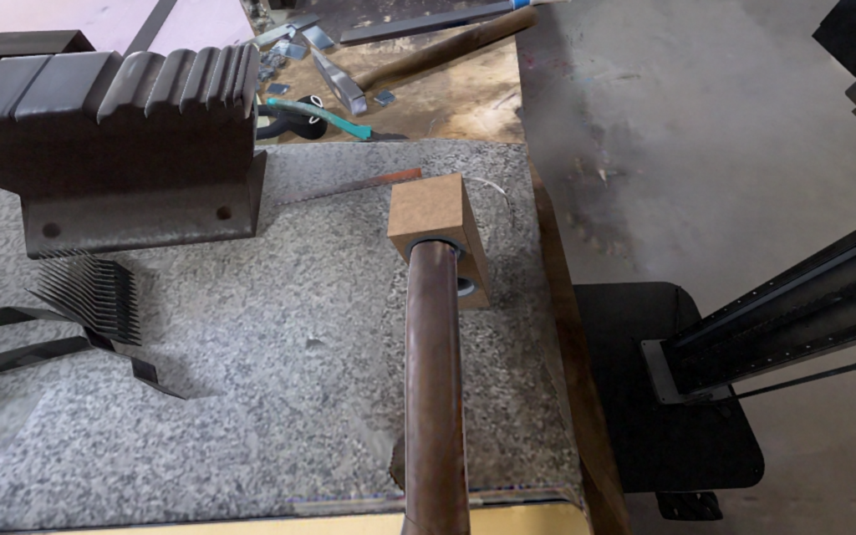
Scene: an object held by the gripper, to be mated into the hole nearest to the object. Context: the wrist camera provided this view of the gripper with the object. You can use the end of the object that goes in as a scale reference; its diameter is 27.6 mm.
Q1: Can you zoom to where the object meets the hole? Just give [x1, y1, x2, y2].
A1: [310, 230, 550, 470]
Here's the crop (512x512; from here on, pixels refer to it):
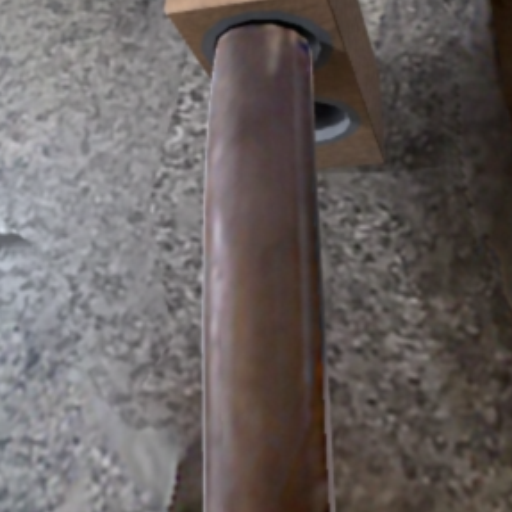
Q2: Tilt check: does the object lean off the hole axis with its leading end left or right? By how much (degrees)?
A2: Left, 1°
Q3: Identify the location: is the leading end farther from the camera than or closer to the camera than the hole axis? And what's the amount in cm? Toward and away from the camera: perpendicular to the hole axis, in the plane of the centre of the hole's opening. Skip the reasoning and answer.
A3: Closer, 0.1 cm
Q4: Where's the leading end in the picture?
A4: (263, 48)
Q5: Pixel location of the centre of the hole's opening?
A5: (266, 49)
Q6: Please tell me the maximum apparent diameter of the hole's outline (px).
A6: 107 px
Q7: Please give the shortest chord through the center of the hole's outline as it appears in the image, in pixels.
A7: 57 px
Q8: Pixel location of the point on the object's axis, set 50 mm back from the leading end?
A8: (260, 226)
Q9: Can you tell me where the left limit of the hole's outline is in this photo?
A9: (213, 47)
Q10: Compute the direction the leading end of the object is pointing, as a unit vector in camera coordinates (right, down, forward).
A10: [0.02, -0.87, 0.50]
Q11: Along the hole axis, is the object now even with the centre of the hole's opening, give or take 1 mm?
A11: Yes
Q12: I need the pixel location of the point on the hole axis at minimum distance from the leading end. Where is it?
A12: (266, 51)
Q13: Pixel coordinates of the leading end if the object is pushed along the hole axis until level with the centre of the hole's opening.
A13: (263, 46)
